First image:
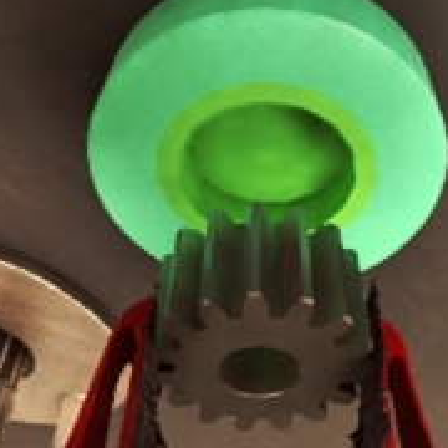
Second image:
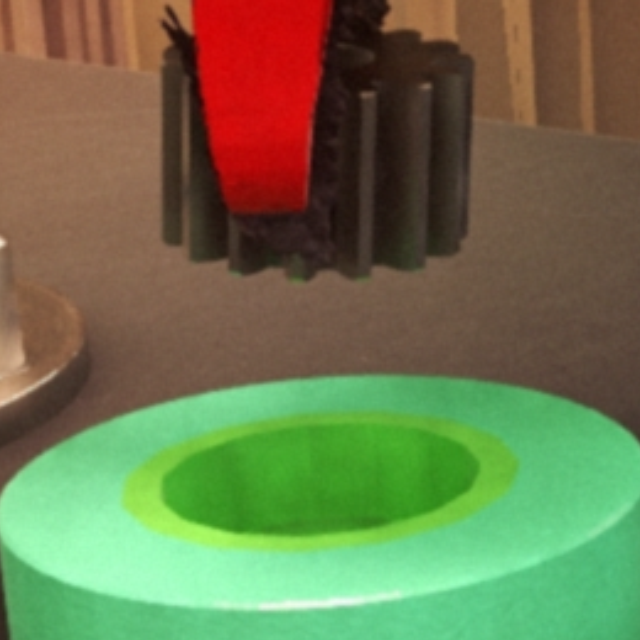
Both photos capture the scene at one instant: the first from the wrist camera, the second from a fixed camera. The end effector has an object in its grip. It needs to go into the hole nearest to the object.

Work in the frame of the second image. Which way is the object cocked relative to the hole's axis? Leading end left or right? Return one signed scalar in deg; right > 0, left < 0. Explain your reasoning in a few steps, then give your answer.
Leading end at [313, 234]
10 mm back along its center line: [314, 165]
If it were straight, that would be at [307, 164]
The difference has a component of 6.7 px right
At about 7.29 px/mm, that's 6.7 / 7.29 = 0.9 mm
Its tail end leans asin(0.9 / 10) = 5° that way, so its leading end points left
Final answer: -5

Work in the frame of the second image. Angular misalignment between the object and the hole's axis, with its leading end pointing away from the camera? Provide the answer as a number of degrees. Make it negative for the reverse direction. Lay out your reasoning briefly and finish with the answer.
If it were straight, the object would be seen about 75° from end-on
It's seen about 73° from end-on
Its tail end leans 75 - 73 = 2° toward the camera, so its leading end points away from the camera
Final answer: 2

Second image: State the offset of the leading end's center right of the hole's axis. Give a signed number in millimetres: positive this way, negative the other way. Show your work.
Leading end at [313, 234], hole at [318, 476]
Gap along the axis ≈ 35.7 mm
Pushed straight in, it lands at [332, 475]
Its miss has a component of 13.8 px right
Scale that way ≈ 6.99 px/mm
Offset = 13.8 / 6.99 = 2.0 mm
Final answer: 2.0
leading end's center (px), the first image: [260, 278]
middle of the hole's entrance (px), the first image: [266, 176]
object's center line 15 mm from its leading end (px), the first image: [260, 331]
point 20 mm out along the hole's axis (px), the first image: [263, 232]
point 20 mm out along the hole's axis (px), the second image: [307, 343]
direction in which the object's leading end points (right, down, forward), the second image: [0.00, 0.93, 0.38]
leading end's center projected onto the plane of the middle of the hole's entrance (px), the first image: [266, 170]
